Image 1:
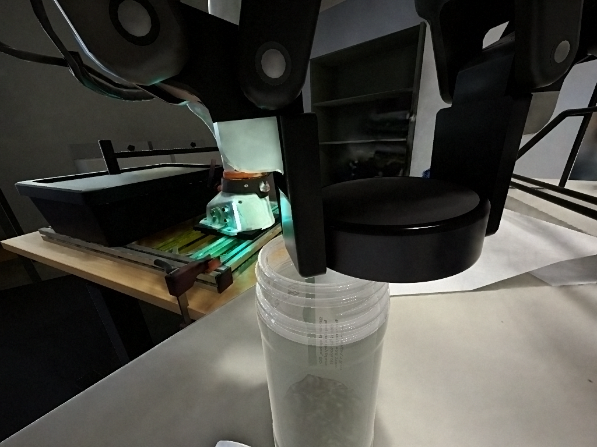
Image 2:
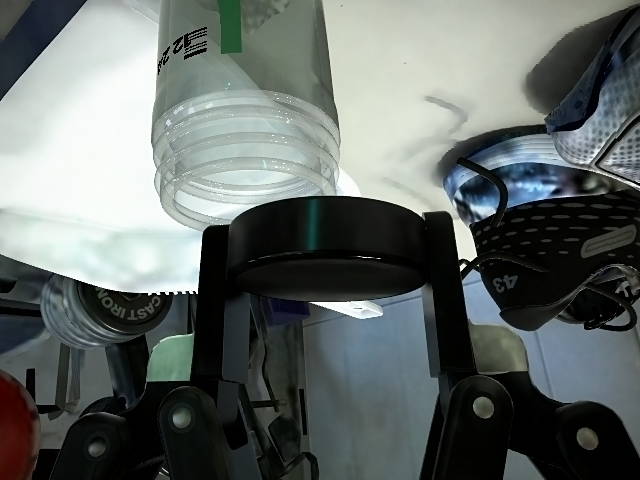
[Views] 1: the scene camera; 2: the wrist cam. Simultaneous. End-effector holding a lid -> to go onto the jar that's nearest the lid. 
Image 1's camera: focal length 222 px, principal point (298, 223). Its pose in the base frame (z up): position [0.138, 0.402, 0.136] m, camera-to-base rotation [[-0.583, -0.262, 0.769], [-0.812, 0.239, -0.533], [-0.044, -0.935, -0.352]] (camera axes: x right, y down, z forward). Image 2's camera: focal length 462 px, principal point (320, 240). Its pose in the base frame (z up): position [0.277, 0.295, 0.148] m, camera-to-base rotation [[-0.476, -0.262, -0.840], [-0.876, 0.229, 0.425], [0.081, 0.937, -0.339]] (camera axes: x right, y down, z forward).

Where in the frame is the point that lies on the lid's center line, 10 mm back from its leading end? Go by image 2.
(328, 272)
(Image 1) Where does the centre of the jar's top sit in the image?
(320, 249)
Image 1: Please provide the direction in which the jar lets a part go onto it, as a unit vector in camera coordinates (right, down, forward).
[0.04, 0.93, 0.35]
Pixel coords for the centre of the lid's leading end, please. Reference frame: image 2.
(327, 234)
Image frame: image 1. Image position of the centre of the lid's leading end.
(381, 233)
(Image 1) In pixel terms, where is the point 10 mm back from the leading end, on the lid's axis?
(382, 204)
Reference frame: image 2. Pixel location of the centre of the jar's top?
(250, 207)
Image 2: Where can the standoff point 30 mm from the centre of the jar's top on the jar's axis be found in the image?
(254, 328)
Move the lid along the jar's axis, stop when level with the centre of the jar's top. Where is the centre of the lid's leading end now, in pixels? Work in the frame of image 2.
(325, 211)
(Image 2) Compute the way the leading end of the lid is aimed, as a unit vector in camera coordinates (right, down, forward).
[0.00, -0.95, 0.32]
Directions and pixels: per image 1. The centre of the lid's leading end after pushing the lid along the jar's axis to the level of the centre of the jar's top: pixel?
(379, 252)
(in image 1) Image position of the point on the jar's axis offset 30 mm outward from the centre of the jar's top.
(319, 159)
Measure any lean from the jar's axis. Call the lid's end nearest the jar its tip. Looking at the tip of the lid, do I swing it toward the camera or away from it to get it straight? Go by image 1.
Toward
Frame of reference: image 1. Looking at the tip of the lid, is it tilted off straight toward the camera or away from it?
Away
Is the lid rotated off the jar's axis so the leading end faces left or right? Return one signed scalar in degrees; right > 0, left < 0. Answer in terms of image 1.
4
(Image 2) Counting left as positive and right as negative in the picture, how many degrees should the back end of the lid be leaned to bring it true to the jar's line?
-5°
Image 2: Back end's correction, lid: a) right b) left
a
